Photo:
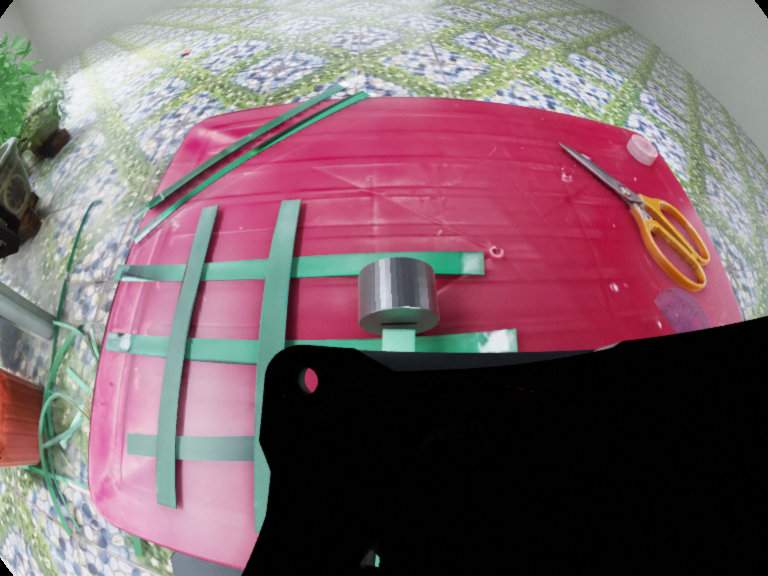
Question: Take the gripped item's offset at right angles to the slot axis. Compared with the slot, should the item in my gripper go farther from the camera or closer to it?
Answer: It should go farther from the camera.

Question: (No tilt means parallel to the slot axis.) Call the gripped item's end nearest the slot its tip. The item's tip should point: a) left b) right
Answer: a

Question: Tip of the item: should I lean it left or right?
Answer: Left.

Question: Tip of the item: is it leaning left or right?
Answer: Right.
